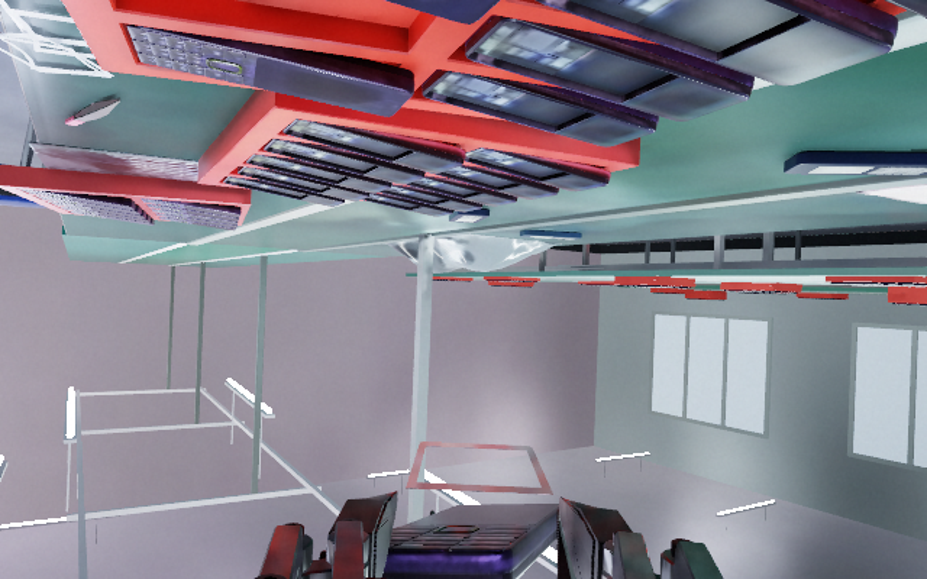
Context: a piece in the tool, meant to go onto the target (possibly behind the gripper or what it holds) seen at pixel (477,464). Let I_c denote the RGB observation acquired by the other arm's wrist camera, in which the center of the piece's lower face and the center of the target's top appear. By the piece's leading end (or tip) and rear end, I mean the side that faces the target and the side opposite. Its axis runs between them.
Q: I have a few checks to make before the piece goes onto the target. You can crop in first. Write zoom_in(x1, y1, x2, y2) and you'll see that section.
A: zoom_in(300, 259, 620, 579)
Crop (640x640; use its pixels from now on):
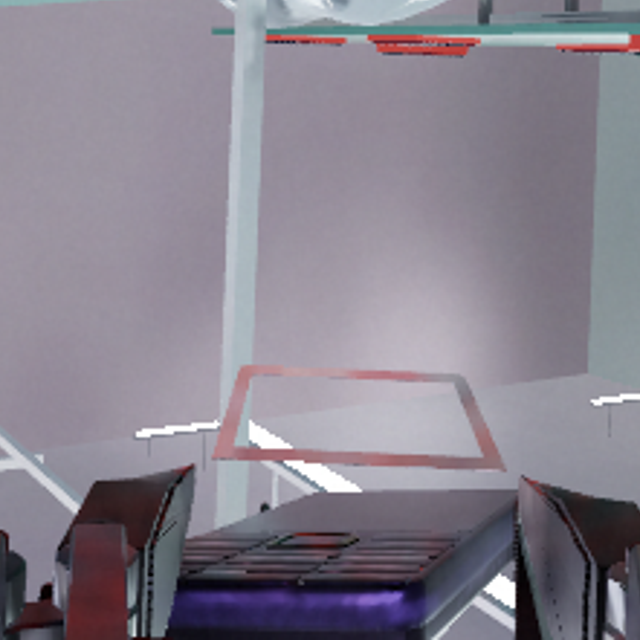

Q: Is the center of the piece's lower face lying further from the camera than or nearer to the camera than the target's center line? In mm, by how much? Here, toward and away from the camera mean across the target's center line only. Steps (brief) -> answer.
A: Leading end at [349, 520], target at [355, 410]
Gap along the axis ≈ 21.1 mm
Pushed straight on, it lands at [354, 410]
Its miss has a component of 0.0 px further from the camera
Scale that way ≈ 1.33 px/mm
Offset = 0.0 / 1.33 = 0.0 mm
So: 0.0 mm

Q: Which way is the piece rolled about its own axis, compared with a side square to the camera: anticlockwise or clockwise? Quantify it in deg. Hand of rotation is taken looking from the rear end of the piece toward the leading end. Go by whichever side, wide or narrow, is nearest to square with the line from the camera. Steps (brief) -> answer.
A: Across its leading end, its midline runs from [219, 521] to [486, 520]
Square to the camera, that would run from [211, 526] to [487, 515]
So it's rolled about 15° anticlockwise
So: anticlockwise, 15 degrees

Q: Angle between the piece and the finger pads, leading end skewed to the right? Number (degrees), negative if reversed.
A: 0

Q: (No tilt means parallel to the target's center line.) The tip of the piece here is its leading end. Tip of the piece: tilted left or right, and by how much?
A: Left by 5°

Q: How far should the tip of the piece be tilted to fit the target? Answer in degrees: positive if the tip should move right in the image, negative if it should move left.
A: +5°

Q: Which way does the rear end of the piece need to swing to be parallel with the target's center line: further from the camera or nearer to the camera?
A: further

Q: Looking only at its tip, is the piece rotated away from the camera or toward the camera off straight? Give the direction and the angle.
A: Away from the camera, 12°

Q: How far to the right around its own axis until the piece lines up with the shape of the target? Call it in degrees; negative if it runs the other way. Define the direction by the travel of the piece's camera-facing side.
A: 16

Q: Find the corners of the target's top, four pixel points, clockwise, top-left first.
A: [239, 363], [465, 372], [509, 473], [209, 461]

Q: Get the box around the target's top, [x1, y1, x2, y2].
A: [209, 363, 509, 473]

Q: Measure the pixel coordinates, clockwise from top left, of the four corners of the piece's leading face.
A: [72, 575], [312, 487], [532, 484], [412, 577]

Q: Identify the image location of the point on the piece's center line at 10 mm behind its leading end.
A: [351, 575]

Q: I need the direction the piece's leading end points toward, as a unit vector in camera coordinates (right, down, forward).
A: [-0.04, -0.98, 0.21]

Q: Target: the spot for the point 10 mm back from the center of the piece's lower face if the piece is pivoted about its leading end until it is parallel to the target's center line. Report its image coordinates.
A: [347, 572]

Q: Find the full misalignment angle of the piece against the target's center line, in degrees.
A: 13 degrees
